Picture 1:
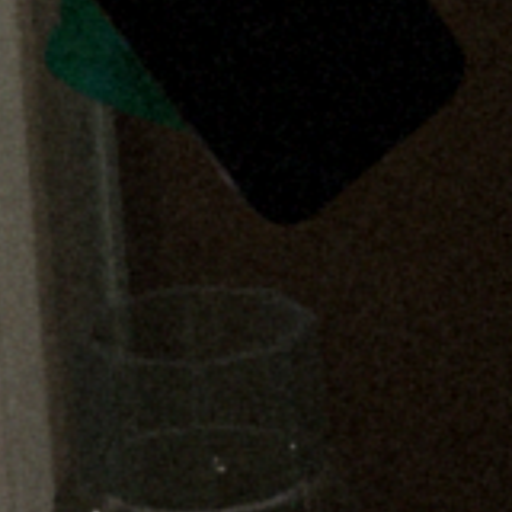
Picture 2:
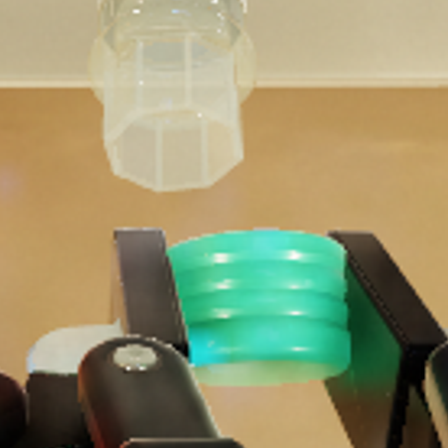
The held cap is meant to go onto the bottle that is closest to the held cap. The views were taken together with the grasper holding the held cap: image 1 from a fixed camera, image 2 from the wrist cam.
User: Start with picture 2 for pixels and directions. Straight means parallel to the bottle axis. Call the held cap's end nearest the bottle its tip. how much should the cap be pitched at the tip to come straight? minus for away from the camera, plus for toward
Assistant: -20.4°
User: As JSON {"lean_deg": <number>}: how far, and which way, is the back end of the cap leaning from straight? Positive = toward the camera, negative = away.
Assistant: {"lean_deg": -20.4}
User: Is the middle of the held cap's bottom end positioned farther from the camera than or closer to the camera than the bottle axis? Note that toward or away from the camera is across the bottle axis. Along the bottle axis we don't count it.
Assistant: farther
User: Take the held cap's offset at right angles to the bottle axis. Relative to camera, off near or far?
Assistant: Far
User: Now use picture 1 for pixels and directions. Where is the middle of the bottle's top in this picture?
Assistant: (194, 325)
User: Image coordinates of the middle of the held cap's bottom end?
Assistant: (190, 107)
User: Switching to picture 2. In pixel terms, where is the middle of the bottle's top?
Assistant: (173, 149)
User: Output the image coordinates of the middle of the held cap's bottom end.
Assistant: (250, 252)
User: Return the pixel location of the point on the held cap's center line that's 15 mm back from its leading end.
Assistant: (255, 360)
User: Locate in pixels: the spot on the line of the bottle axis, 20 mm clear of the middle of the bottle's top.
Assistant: (175, 263)
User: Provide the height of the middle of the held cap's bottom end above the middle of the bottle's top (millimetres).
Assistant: 15 mm
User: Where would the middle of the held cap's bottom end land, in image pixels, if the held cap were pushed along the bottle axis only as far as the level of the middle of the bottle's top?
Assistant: (244, 166)
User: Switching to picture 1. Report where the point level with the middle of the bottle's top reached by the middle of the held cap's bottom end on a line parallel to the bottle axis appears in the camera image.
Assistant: (202, 280)
